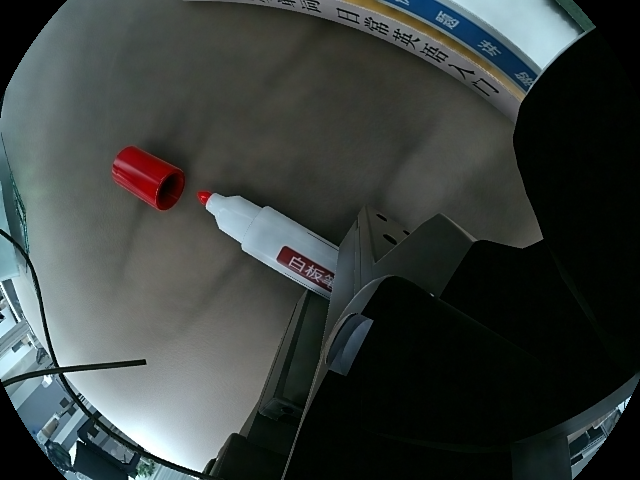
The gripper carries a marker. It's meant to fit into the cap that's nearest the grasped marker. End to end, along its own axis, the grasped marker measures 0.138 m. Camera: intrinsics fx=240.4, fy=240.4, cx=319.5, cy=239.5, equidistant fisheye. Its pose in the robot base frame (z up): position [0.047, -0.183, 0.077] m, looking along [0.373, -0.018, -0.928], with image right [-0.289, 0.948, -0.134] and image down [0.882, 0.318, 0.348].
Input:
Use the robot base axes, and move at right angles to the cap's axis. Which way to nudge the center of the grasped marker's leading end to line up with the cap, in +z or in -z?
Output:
+z

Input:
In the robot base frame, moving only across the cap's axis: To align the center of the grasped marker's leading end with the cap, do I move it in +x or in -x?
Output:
+x

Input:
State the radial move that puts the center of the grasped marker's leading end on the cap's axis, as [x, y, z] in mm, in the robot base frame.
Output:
[3.3, -0.5, 1.7]

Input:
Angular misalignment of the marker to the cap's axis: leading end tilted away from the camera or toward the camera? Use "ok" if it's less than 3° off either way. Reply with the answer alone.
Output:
ok

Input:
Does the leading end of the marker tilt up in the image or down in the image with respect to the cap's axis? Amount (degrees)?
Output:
Up, 4°

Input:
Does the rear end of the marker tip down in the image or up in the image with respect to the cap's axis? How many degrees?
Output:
Down, 4°

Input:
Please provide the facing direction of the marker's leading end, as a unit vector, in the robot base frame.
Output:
[-0.21, -0.98, -0.01]

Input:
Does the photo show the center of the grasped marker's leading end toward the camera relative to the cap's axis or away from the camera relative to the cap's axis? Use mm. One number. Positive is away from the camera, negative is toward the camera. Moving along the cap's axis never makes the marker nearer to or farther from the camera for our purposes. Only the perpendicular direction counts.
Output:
+0.1

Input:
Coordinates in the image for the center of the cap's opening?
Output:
x=171, y=190

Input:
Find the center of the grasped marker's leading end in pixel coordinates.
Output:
x=198, y=193

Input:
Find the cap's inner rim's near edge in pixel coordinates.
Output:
x=161, y=185

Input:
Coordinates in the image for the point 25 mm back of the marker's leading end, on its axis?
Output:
x=257, y=228

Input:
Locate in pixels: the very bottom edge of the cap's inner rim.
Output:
x=162, y=207

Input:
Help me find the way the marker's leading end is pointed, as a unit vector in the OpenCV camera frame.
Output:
[-0.86, -0.50, -0.05]

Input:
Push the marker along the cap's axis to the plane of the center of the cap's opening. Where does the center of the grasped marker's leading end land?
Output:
x=176, y=181

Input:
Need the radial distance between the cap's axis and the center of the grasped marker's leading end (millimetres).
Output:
3.8 mm
